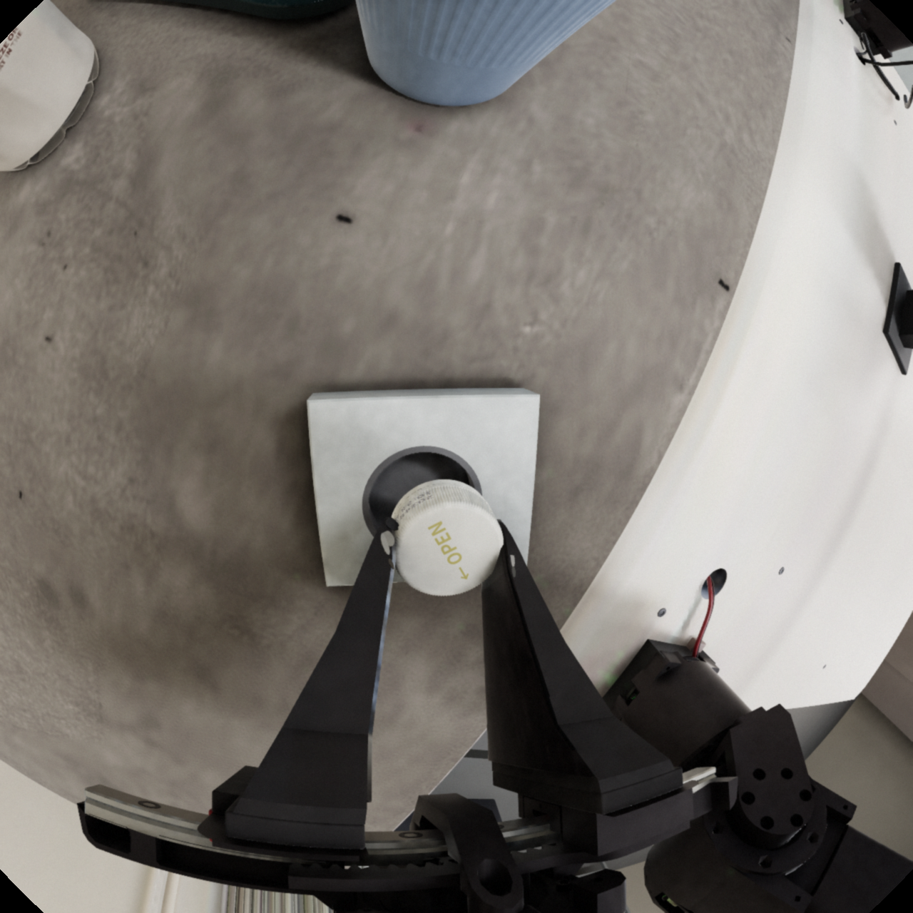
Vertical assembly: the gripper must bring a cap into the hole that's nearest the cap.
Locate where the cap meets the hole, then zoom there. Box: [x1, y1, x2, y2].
[300, 430, 520, 650]
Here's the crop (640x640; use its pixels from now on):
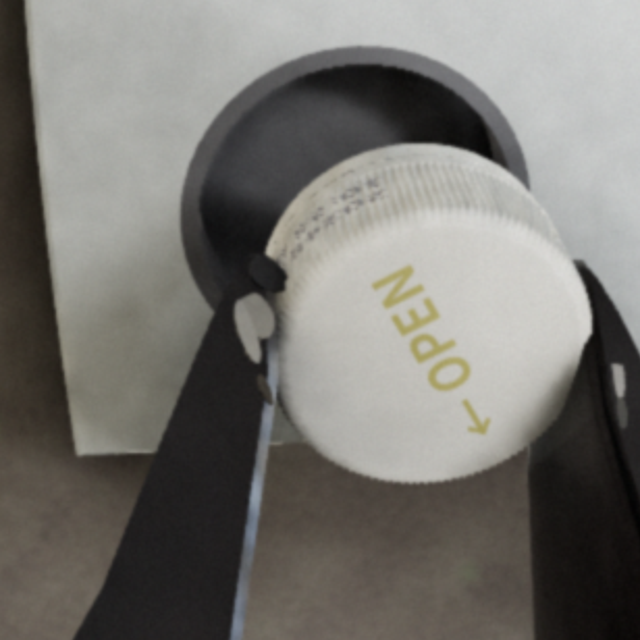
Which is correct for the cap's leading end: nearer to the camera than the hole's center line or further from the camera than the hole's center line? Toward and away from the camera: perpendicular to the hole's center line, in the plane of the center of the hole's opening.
further
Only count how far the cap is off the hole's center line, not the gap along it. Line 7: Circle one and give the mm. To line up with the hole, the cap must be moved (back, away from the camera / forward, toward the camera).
Forward, toward the camera, 3 mm
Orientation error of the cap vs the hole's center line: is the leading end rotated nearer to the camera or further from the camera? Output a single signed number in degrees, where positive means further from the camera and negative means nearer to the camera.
-2
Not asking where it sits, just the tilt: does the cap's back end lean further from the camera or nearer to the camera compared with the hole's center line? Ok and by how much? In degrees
2 degrees further
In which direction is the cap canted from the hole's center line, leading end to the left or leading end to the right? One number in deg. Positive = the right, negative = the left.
2
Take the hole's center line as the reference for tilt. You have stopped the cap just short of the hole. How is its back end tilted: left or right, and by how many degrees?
Left, 2°
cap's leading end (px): (409, 279)
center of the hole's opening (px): (358, 217)
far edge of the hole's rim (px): (406, 346)
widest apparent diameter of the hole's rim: 316 px
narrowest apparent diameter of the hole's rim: 288 px
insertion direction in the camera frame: [-0.20, -0.28, 0.94]
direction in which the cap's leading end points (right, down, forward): [-0.19, -0.33, 0.93]
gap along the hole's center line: 13 mm
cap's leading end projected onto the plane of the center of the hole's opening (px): (389, 229)
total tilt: 3 degrees
